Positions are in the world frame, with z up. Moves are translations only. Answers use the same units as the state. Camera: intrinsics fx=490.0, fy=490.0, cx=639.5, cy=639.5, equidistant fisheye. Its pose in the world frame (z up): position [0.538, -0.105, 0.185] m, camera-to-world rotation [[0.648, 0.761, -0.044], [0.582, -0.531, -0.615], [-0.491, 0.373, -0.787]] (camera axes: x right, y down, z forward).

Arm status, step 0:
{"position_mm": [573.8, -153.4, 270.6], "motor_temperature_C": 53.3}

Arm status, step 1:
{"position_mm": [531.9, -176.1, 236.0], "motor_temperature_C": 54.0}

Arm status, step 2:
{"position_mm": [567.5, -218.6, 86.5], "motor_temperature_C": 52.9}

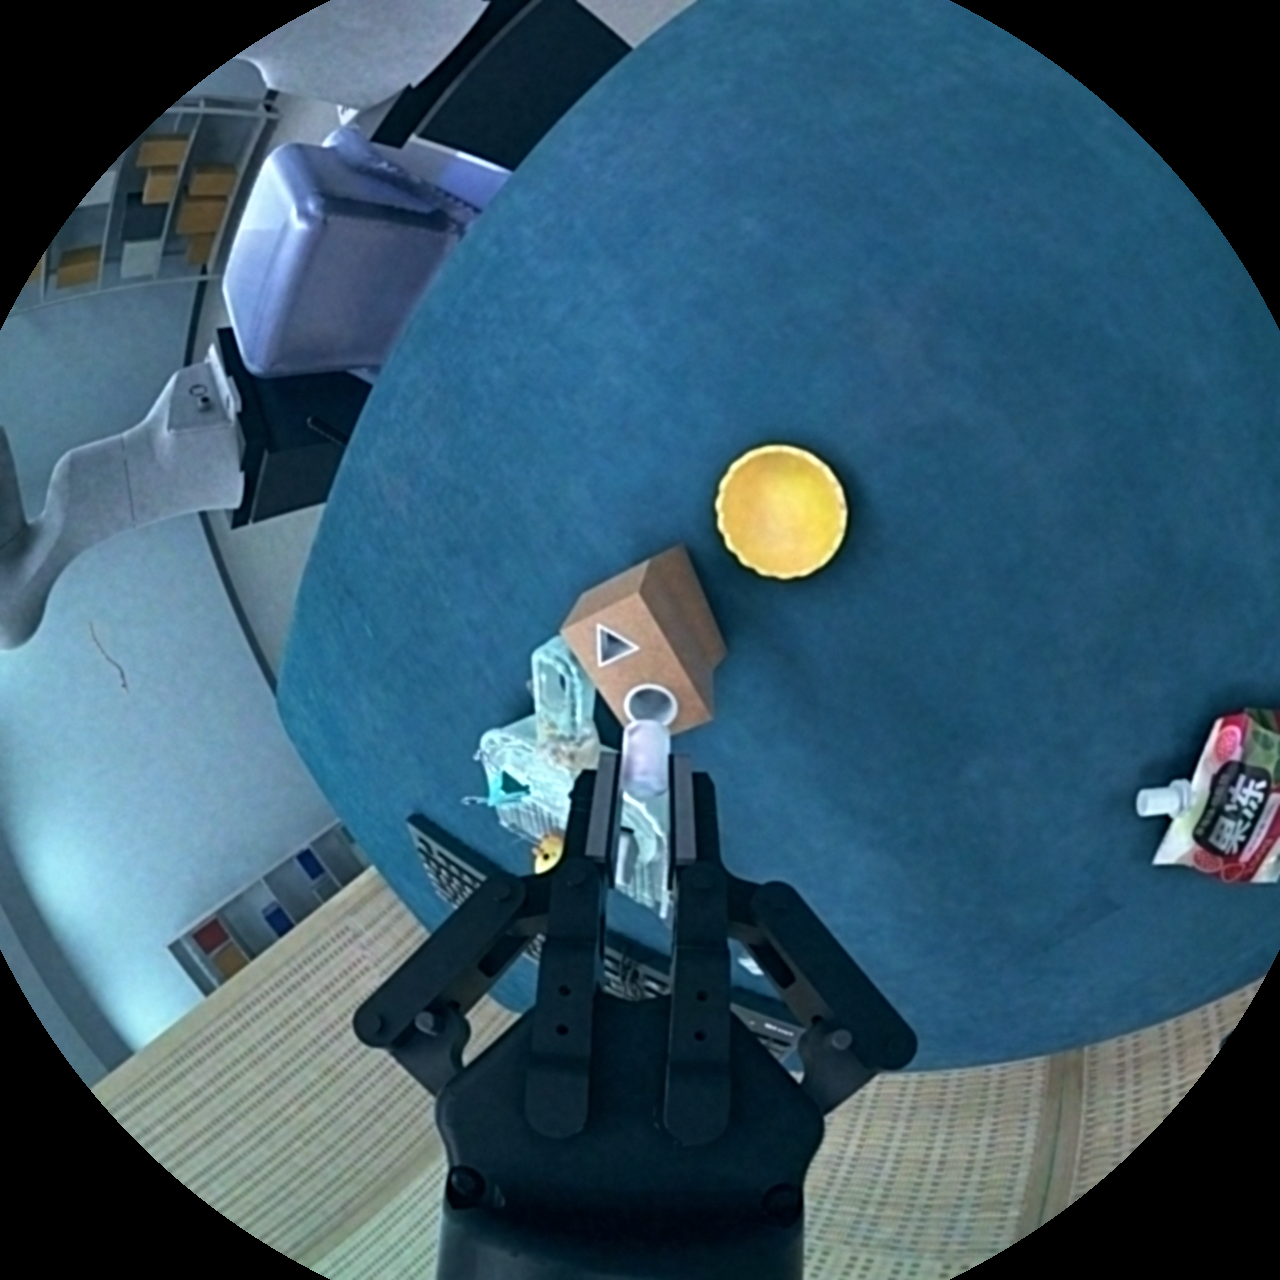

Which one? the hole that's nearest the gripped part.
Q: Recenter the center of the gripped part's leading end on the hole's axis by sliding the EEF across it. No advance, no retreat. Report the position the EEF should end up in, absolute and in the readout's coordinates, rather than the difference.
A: [567.4, -218.8, 86.6]
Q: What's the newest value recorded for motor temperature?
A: 52.9 C
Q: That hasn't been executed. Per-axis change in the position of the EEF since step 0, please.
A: [-6.3, -65.2, -184.1]
